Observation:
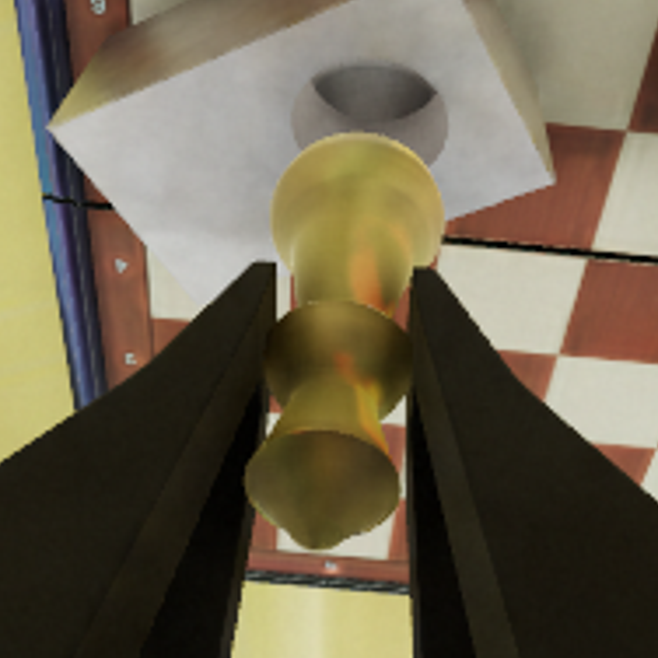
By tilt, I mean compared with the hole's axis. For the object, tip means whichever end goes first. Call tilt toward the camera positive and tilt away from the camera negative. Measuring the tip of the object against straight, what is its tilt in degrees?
-6°
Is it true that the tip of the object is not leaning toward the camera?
Yes
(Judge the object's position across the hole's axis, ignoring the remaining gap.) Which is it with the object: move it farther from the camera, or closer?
Move it closer to the camera, 1.7 mm.
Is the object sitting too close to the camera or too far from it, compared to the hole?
Too far
